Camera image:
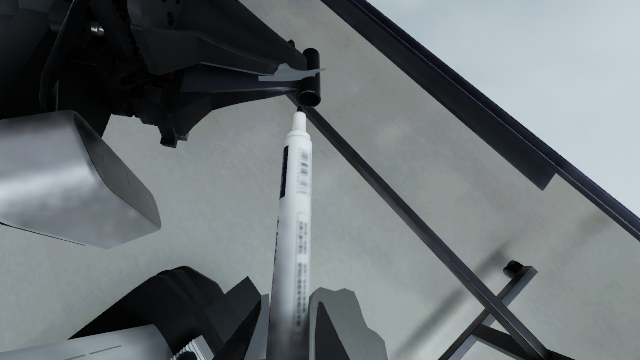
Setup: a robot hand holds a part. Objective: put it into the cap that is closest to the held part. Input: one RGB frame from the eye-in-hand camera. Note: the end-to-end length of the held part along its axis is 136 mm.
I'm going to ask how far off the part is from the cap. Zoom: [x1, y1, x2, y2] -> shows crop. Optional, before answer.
[250, 60, 350, 160]
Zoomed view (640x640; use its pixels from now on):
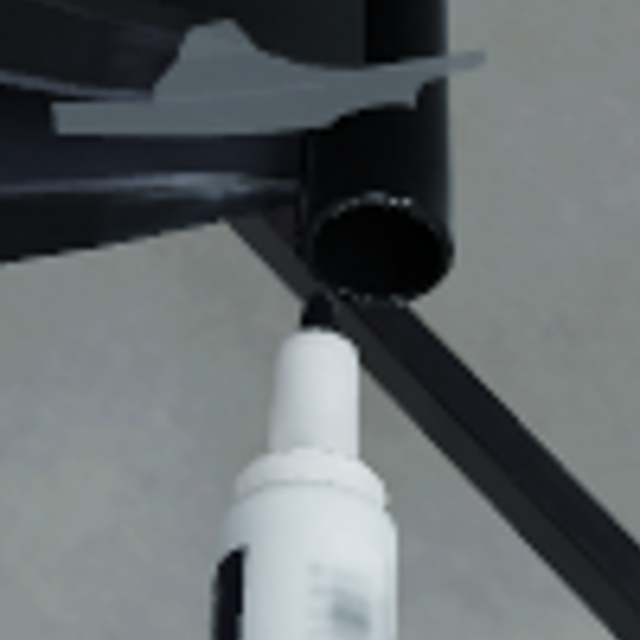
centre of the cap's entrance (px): (376, 254)
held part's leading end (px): (320, 293)
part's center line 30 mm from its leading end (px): (306, 566)
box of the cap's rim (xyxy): [311, 207, 439, 298]
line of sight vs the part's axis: 46°
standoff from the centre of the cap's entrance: 3 mm
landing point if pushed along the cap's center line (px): (322, 265)
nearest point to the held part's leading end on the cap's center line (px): (374, 283)
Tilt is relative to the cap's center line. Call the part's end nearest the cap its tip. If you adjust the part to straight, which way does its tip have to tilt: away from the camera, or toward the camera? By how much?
Toward the camera, 3 degrees
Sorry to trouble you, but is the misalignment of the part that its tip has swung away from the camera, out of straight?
Yes
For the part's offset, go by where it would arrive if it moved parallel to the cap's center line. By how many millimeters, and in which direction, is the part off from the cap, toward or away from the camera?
2 mm away from the camera
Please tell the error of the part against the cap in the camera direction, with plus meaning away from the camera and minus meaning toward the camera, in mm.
+2 mm
